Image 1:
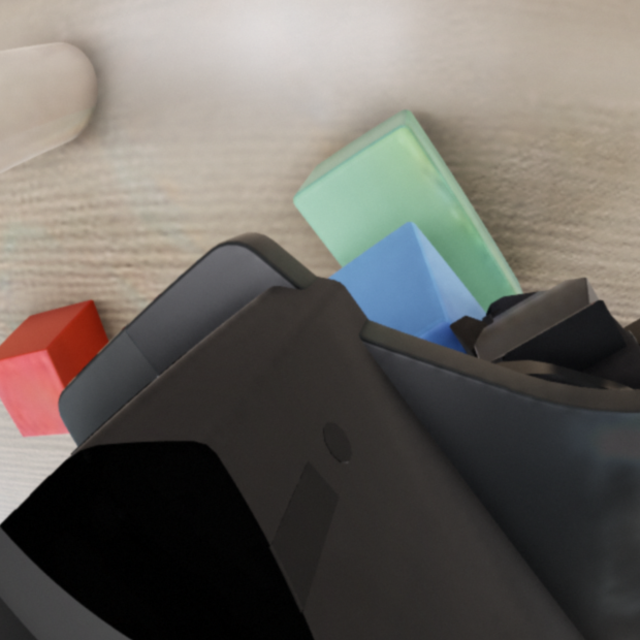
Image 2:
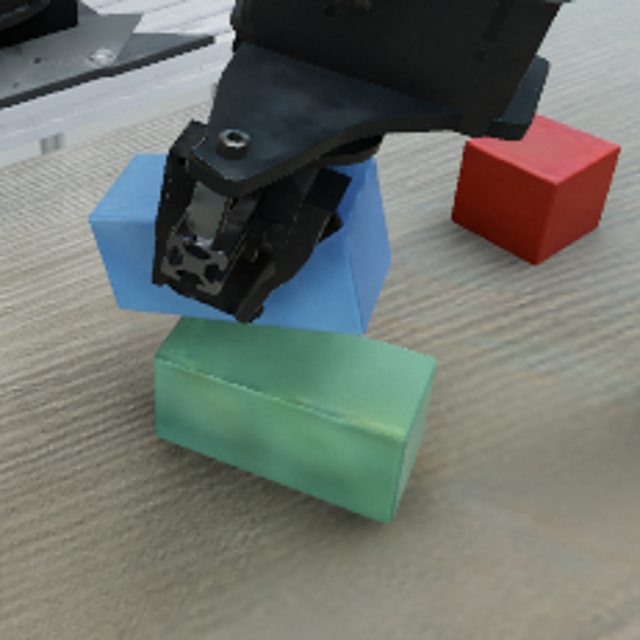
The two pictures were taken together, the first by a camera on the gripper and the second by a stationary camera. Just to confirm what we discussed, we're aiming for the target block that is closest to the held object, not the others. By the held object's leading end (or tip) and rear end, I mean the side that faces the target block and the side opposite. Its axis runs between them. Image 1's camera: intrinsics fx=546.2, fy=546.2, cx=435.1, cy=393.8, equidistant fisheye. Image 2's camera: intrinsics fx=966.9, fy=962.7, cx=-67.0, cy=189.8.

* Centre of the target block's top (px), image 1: (422, 270)
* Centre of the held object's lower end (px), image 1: (436, 353)
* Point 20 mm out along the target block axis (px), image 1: (424, 314)
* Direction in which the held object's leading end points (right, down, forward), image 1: [-0.20, -0.70, 0.69]
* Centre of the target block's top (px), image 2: (291, 355)
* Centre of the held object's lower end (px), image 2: (250, 286)
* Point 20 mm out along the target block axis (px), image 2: (296, 291)
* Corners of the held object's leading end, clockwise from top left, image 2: (162, 241), (395, 259), (361, 342), (117, 310)
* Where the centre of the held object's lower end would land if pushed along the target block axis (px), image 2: (248, 329)
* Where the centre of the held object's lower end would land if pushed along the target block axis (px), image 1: (434, 320)
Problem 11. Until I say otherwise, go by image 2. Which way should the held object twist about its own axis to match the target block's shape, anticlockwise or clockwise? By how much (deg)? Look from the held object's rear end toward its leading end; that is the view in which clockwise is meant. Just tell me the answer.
Clockwise, 1 degree
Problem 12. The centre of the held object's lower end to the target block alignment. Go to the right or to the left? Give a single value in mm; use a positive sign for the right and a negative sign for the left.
+10.1
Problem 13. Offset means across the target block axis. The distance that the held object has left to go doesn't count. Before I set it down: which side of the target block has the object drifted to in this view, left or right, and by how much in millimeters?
Left, 10.1 millimeters
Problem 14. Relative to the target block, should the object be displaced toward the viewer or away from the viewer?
Toward the viewer
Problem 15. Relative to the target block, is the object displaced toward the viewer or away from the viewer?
Away from the viewer
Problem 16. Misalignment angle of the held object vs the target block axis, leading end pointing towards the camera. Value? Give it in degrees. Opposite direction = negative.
0
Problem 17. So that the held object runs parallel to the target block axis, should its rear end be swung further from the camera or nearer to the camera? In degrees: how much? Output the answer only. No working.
0 degrees
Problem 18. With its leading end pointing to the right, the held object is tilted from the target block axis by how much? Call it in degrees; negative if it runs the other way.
+13
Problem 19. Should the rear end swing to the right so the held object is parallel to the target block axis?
Yes
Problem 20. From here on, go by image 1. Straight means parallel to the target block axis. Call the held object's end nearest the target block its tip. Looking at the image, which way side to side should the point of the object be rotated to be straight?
Right
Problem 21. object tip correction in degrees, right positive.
9
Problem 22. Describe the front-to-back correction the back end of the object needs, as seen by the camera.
Leaning toward the camera
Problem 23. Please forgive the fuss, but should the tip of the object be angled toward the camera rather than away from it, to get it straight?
No
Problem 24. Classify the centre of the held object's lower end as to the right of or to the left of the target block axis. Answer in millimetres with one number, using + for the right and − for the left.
+1.9
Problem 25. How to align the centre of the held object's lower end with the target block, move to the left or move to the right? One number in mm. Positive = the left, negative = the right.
+1.9
